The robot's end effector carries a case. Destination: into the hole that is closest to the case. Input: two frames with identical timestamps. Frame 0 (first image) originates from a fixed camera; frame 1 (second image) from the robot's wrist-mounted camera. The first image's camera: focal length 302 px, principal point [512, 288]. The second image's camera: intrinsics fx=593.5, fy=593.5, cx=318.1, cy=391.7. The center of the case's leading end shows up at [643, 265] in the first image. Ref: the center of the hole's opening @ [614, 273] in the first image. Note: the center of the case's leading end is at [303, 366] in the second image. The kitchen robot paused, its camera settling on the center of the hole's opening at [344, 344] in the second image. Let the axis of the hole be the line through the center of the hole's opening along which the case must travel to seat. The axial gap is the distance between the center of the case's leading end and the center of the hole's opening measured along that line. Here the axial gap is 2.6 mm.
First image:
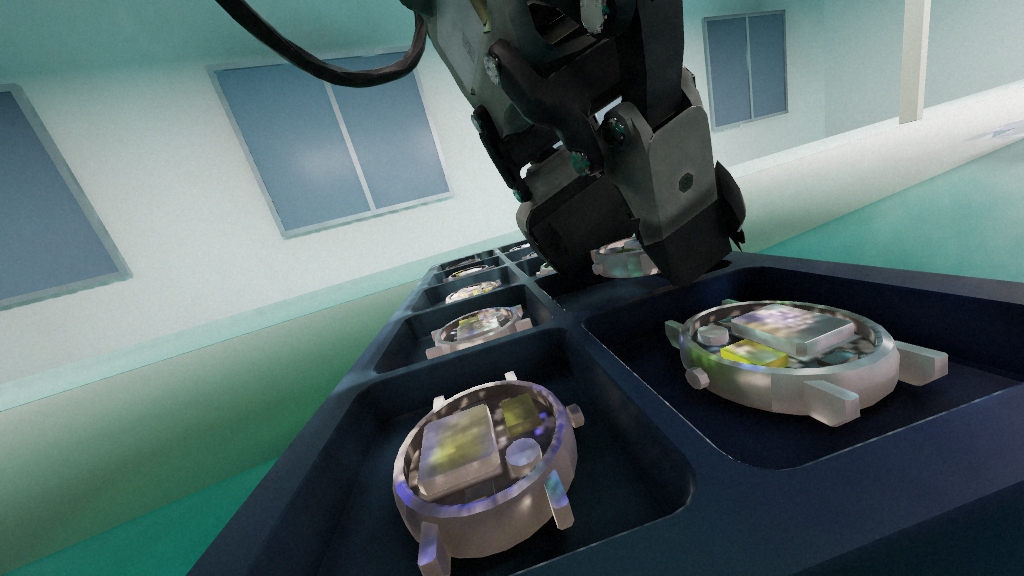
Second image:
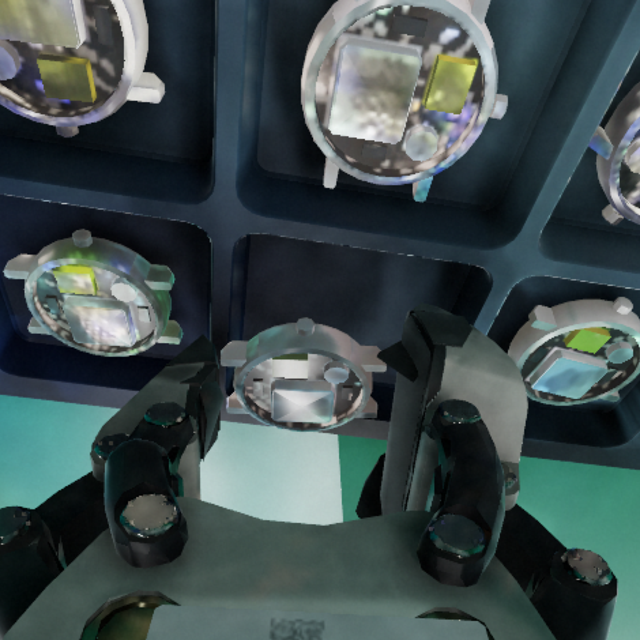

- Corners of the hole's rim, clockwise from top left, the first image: [532, 280], [641, 247], [739, 262], [571, 315]
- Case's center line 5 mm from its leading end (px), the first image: [641, 254]
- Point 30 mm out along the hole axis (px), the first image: [602, 205]
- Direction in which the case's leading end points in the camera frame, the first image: [0.26, 0.94, 0.22]
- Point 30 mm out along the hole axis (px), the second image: [343, 435]
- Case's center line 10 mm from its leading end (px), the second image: [302, 394]
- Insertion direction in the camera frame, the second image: [0.04, -0.78, 0.63]
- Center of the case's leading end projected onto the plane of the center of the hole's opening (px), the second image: [304, 359]
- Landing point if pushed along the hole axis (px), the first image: [644, 271]

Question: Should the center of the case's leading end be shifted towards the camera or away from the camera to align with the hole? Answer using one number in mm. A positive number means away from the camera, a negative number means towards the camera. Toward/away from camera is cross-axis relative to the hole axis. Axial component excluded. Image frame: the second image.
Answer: -6.8

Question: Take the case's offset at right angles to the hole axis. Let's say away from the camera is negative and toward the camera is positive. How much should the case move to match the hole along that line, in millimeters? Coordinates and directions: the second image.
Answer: +6.8 mm

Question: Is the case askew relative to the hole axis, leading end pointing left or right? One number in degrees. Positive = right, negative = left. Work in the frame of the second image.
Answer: -1

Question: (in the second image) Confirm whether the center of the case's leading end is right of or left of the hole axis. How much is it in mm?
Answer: Left, 10.9 mm

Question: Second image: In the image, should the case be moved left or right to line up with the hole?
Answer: Right

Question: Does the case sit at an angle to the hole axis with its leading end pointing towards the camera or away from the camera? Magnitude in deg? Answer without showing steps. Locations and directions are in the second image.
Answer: 0 degrees
